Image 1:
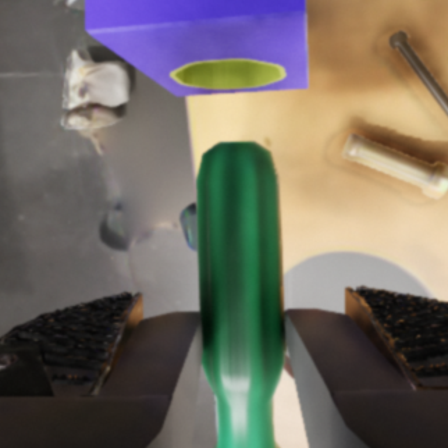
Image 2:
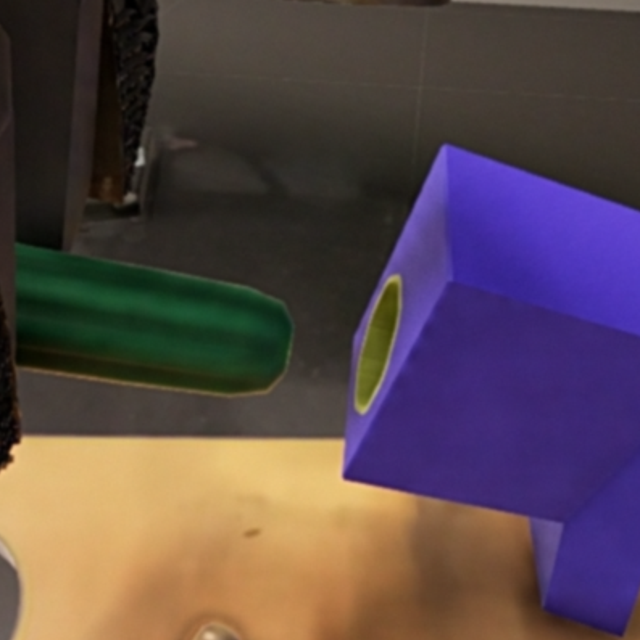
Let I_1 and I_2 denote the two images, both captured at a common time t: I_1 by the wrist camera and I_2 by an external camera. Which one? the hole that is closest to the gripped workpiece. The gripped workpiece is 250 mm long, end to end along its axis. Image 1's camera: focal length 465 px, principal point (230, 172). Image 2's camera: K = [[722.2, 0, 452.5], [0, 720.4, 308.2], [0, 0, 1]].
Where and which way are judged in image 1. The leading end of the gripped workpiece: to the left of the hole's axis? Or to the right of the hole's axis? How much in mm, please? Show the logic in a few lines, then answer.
Leading end at (236, 141), hole at (228, 76)
Gap along the axis ≈ 16.3 mm
Pushed straight in, it lands at (235, 82)
Its miss has a component of 6.7 px right
Scale that way ≈ 3.73 px/mm
Offset = 6.7 / 3.73 = 1.8 mm
=> 1.8 mm right
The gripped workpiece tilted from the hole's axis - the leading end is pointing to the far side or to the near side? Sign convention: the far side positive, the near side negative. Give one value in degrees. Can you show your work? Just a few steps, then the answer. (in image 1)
If it were straight, the gripped workpiece would be seen about 83° from end-on
It's seen about 91° from end-on
Its back end leans 91 - 83 = 8° to the far side, so its leading end points to the near side
=> -8
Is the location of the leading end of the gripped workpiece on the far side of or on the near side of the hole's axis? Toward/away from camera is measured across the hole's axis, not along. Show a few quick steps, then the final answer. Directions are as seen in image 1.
Image 1: leading end at (236, 141), hole at (228, 76)
Image 2: leading end at (290, 349), hole at (376, 343)
Let g be the gap along the axis, d the offset away from image 1's camera, and s the offset to the right in image 1
s ≈ 1.8 mm
In image 1 it looks 17.7 mm out along the axis: 0.97 g + 0.25 d = 17.7
In image 2 it looks 5.7 mm across the axis (down is positive): 0.58 d + 0.82 s = 5.7
Solving: g = 16.4 mm, d = 7.3 mm
=> far side
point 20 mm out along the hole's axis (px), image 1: (230, 152)
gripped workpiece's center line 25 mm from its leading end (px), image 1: (239, 231)
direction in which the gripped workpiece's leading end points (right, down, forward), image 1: [-0.03, -1.00, -0.08]
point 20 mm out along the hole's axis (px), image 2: (281, 318)
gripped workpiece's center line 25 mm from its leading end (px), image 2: (164, 329)
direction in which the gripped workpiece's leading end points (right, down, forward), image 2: [0.97, 0.17, 0.19]
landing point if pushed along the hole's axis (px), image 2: (365, 367)
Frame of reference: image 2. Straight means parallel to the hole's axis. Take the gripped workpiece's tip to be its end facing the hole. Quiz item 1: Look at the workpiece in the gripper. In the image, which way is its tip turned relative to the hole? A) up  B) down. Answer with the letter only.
A
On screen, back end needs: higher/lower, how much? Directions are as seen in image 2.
Higher, 5°
